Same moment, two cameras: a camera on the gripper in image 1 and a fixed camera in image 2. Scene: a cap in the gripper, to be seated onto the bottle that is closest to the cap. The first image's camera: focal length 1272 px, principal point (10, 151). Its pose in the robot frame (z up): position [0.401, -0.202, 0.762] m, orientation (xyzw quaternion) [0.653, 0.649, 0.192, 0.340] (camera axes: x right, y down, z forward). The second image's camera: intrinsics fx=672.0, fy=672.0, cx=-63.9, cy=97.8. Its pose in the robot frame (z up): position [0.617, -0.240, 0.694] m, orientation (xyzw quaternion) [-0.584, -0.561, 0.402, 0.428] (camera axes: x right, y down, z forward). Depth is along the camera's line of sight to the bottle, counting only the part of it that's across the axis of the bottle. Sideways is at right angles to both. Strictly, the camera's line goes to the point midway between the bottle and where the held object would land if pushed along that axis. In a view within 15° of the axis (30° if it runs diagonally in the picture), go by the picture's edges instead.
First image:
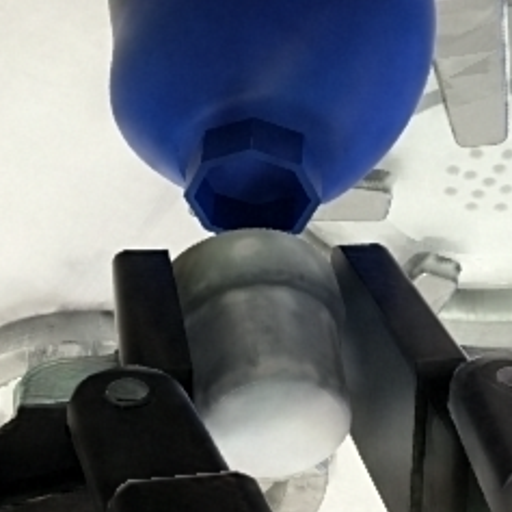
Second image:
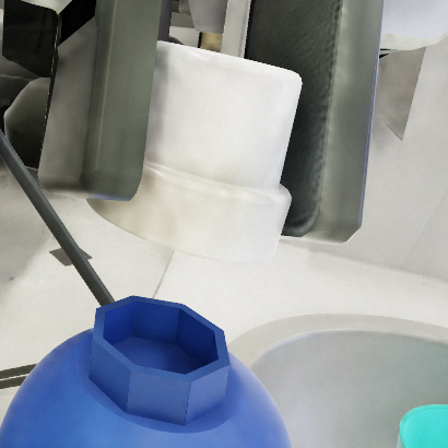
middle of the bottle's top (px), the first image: (251, 199)
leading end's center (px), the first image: (244, 295)
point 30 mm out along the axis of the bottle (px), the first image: (237, 368)
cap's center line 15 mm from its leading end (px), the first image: (262, 377)
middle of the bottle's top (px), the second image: (159, 334)
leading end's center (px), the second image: (174, 224)
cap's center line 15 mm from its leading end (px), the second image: (205, 119)
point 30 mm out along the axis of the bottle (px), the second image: (185, 140)
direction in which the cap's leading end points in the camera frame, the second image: [-0.21, 0.96, 0.17]
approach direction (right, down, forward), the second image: [-0.01, 0.95, 0.31]
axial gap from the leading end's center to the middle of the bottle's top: 17.8 mm
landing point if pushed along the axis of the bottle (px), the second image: (159, 334)
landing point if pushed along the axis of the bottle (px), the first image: (251, 200)

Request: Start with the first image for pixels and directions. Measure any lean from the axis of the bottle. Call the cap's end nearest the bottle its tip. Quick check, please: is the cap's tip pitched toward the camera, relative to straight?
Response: No

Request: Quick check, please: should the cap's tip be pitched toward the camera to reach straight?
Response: Yes

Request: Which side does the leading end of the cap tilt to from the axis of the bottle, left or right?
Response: left

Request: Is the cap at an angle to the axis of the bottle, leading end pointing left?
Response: yes
